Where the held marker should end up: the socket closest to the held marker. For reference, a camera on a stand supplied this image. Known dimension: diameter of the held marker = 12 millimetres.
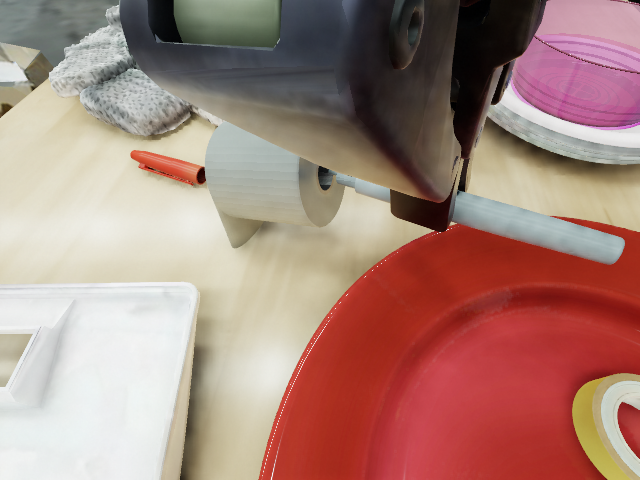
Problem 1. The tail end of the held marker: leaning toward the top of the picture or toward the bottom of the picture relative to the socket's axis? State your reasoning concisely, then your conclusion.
Leading end at (328, 170)
50 mm back along its center line: (440, 202)
If it were straight, that would be at (447, 174)
The difference has a component of 27.6 px toward the bottom of the picture
At about 2.69 px/mm, that's 27.6 / 2.69 = 10.3 mm
Its tail end leans asin(10.3 / 50) = 12° that way, so its leading end points toward the top of the picture
=> Down
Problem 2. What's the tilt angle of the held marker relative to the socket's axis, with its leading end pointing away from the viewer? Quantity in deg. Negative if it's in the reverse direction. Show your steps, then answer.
If it were straight, the held marker would be seen about 65° from end-on
It's seen about 61° from end-on
Its tail end leans 65 - 61 = 4° toward the viewer, so its leading end points away from the viewer
=> 4
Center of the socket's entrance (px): (326, 172)
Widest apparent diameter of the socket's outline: 36 px
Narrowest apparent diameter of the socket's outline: 15 px
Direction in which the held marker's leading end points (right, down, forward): [-0.83, -0.33, 0.45]
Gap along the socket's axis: 1.2 mm
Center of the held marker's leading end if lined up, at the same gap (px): (328, 173)
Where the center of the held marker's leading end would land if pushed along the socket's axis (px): (326, 170)
